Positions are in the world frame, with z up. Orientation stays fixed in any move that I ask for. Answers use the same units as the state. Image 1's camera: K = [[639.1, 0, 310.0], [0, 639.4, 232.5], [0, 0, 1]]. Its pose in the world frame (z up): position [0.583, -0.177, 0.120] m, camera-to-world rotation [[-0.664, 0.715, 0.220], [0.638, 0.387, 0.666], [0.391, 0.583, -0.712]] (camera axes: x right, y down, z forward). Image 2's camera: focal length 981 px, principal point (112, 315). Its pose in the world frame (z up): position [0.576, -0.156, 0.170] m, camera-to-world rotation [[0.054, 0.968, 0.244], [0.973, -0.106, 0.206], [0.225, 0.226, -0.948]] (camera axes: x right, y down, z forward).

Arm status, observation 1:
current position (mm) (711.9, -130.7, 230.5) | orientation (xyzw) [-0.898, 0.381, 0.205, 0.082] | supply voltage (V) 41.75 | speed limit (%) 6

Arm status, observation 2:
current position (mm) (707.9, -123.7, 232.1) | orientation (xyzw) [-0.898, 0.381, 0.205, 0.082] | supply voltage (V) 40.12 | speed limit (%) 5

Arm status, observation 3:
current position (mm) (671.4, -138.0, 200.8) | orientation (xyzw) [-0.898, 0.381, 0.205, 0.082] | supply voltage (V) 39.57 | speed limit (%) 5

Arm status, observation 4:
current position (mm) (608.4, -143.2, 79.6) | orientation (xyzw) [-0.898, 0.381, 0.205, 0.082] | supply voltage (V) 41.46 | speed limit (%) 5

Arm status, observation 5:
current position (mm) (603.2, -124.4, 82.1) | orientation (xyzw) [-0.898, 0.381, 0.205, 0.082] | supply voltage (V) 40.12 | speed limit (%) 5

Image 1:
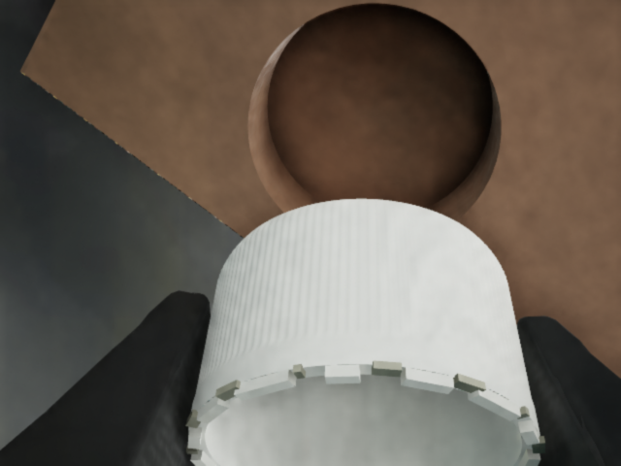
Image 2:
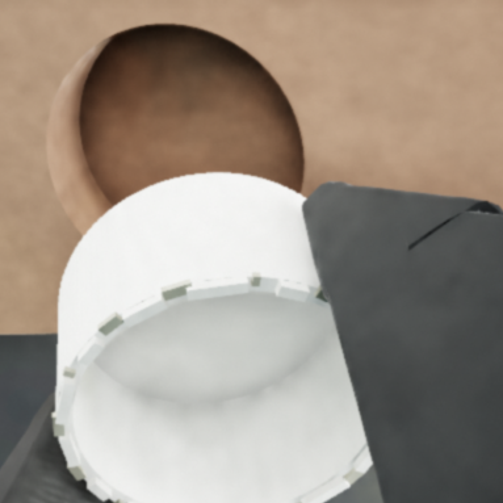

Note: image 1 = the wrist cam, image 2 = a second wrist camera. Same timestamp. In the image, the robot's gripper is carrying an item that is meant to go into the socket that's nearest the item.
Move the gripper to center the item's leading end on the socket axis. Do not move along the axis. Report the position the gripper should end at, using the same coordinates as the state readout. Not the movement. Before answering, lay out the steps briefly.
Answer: Now at (603.2, -124.4, 82.1)
Move by (-8.2, -7.8, -3.1)
x: 603.2 - 8.2 = 595.0
y: -124.4 - 7.8 = -132.2
z: 82.1 - 3.1 = 79.0
Final answer: (595.0, -132.2, 79.0)
